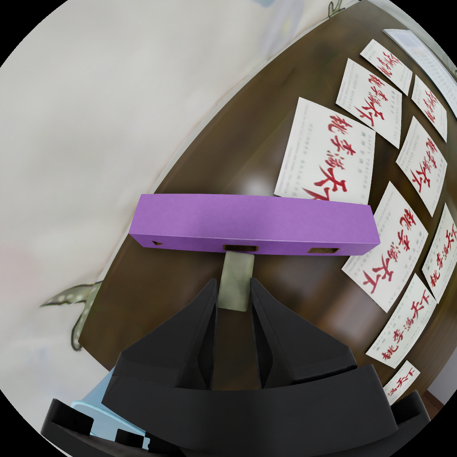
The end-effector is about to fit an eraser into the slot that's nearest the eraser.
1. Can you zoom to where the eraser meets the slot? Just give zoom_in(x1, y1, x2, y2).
zoom_in(160, 220, 280, 340)
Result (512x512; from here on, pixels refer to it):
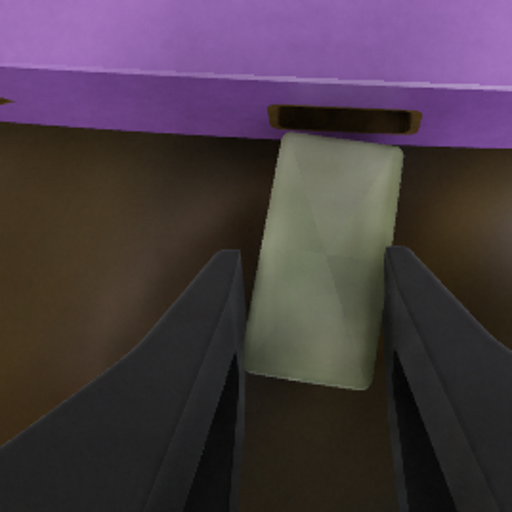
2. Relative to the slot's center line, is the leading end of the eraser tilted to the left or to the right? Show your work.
Leading end at [343, 144]
30 mm back along its center line: [311, 339]
If it were straight, that would be at [333, 342]
The difference has a component of 21.7 px to the left
At about 7.12 px/mm, that's 21.7 / 7.12 = 3.0 mm
Its rear end leans asin(3.0 / 30) = 6° that way, so its leading end points to the right
Final answer: right
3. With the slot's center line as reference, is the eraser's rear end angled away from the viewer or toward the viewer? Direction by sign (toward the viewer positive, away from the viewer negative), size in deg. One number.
+1
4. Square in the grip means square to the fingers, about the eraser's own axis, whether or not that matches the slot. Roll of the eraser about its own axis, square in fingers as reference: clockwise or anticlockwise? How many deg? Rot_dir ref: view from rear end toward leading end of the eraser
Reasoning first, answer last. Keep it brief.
Across its leading end, its midline runs from [283, 136] to [403, 152]
Square in the fingers, that would run from [283, 136] to [403, 153]
So it's rolled about 1° anticlockwise
Final answer: anticlockwise, 1°
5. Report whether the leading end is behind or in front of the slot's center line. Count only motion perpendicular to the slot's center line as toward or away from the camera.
behind
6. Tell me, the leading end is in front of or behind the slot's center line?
behind
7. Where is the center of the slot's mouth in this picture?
[344, 120]
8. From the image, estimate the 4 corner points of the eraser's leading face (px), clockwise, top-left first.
[282, 127], [405, 144], [401, 160], [284, 144]
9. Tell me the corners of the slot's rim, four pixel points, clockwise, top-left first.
[275, 105], [415, 111], [408, 133], [278, 127]
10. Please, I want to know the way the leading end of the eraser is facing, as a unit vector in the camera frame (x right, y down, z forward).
[0.17, -0.87, 0.46]
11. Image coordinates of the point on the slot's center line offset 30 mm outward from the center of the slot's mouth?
[334, 318]
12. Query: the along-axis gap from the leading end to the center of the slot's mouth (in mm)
3.1 mm
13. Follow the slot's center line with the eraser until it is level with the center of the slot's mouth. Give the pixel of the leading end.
[344, 125]
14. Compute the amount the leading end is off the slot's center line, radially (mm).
2.3 mm
